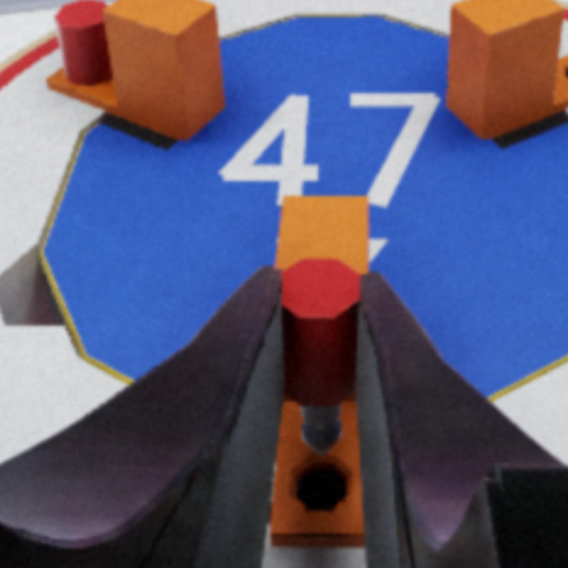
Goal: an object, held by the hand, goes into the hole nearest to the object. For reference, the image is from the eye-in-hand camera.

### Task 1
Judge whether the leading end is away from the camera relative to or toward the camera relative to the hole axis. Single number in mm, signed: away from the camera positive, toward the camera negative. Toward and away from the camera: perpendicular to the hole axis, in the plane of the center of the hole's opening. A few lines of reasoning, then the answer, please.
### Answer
Leading end at [322, 449], hole at [320, 483]
Gap along the axis ≈ 1.4 mm
Pushed straight in, it lands at [322, 455]
Its miss has a component of 27.5 px away from the camera
Scale that way ≈ 6.11 px/mm
Offset = 27.5 / 6.11 = 4.5 mm
Final answer: +4.5
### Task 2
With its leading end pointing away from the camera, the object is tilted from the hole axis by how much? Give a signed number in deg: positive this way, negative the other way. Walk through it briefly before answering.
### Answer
Leading end at [322, 449]
30 mm back along its center line: [318, 294]
If it were straight, that would be at [317, 310]
The difference has a component of 17.2 px away from the camera
At about 5.64 px/mm, that's 17.2 / 5.64 = 3.0 mm
Its top leans asin(3.0 / 30) = 6° that way, so its leading end points toward the camera
Final answer: -6
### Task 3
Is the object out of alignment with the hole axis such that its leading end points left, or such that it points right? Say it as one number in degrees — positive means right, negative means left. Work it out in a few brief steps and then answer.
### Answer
Leading end at [322, 449]
30 mm back along its center line: [318, 294]
If it were straight, that would be at [317, 310]
The difference has a component of 1.9 px right
At about 7.31 px/mm, that's 1.9 / 7.31 = 0.3 mm
Its top leans asin(0.3 / 30) = 1° that way, so its leading end points left
Final answer: -1
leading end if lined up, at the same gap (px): [320, 477]
